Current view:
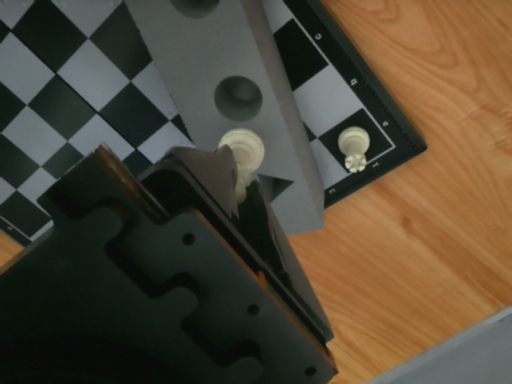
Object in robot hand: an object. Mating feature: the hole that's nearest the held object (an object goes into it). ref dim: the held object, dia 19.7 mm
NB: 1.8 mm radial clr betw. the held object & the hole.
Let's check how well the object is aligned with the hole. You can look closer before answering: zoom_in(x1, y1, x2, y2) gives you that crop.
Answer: zoom_in(200, 40, 360, 200)
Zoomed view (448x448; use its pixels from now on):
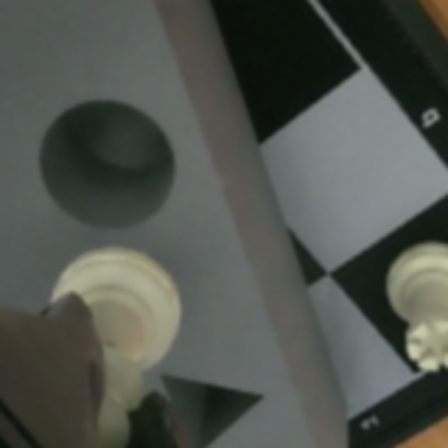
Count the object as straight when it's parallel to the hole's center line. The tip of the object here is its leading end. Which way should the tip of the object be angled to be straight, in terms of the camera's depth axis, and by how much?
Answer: Toward the camera, 5°
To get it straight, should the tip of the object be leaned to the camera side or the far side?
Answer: Lean it 5° to the camera side.
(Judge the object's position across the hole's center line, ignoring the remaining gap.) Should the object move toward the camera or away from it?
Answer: toward
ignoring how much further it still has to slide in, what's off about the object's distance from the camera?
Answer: it's too far
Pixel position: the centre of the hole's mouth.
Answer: [107, 166]
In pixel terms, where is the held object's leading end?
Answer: [117, 305]
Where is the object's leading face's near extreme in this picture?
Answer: [137, 250]
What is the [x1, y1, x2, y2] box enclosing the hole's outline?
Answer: [39, 100, 175, 228]
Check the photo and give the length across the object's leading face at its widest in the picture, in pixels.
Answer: 128
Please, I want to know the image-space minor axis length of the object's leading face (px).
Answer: 114
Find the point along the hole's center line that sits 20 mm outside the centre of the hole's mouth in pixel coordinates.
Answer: [87, 217]
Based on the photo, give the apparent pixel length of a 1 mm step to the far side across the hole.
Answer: 5.4
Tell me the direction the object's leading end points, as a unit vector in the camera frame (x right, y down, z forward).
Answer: [0.10, -0.50, 0.86]
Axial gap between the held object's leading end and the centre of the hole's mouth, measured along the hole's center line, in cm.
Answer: 3.04 cm
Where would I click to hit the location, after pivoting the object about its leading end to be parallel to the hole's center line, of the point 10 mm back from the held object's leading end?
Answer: [107, 338]
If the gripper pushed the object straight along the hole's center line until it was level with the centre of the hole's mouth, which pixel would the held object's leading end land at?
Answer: [143, 220]
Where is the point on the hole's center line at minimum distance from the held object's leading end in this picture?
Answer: [75, 247]
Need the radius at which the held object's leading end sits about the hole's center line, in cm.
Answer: 1.15
